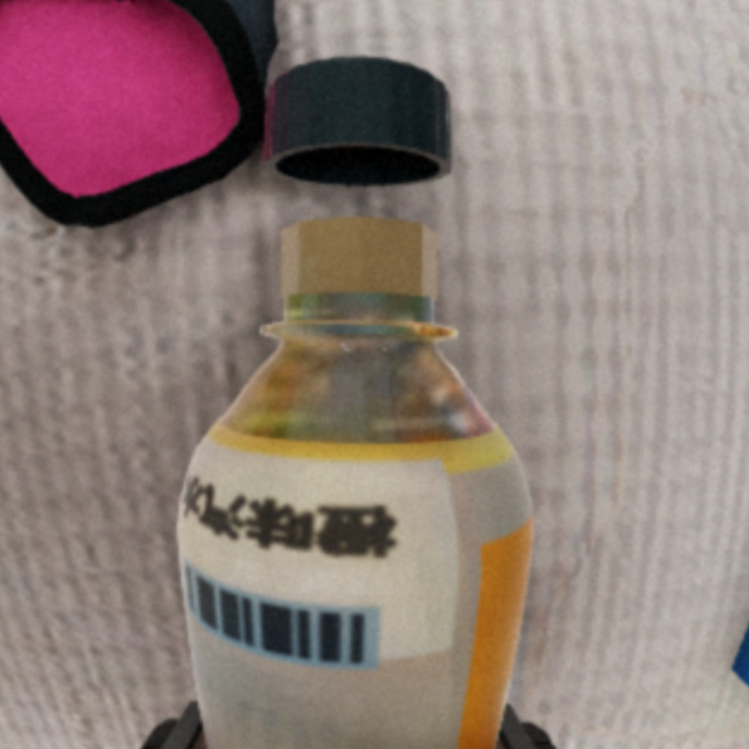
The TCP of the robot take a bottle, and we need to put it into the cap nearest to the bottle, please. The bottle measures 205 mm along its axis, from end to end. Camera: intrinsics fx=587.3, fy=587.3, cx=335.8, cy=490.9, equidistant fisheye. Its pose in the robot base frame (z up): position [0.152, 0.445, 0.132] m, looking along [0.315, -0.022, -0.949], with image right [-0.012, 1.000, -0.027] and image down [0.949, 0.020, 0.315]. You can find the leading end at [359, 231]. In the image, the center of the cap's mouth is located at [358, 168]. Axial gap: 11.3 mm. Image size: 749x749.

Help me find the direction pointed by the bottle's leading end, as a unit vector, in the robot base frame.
[-1.00, 0.00, -0.05]

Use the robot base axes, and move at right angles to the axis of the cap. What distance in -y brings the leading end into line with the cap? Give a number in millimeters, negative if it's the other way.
0.4

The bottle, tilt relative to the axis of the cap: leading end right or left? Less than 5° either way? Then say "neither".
neither

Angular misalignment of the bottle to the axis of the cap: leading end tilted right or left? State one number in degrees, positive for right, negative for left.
0

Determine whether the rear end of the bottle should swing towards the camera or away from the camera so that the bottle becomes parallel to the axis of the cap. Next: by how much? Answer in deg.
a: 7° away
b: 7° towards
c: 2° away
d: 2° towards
c

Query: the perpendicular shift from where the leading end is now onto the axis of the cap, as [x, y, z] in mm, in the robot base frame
[0.0, -0.4, -0.1]

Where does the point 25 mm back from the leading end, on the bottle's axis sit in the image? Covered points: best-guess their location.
[357, 377]

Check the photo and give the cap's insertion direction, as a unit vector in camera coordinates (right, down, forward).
[0.01, -0.95, -0.30]

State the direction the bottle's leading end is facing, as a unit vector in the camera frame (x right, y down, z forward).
[0.01, -0.96, -0.26]

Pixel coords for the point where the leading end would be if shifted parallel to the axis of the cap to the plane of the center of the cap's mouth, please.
[360, 167]

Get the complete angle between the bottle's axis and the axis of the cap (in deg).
2
